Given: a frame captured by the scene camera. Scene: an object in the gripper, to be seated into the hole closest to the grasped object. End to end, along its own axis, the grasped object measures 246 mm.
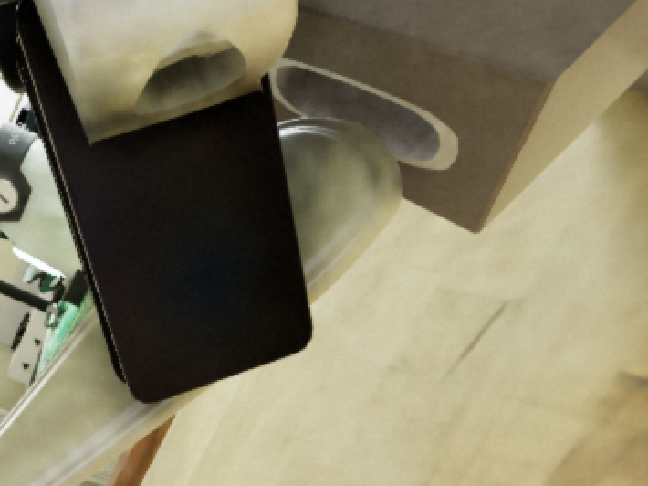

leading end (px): (357, 133)
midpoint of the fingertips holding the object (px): (192, 337)
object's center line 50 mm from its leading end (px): (90, 403)
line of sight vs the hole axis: 57°
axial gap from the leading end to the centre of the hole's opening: 5.8 mm
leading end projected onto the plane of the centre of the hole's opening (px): (389, 101)
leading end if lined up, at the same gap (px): (320, 139)
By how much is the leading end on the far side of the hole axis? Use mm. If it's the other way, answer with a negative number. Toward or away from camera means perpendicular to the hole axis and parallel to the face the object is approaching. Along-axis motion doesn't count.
-7.0
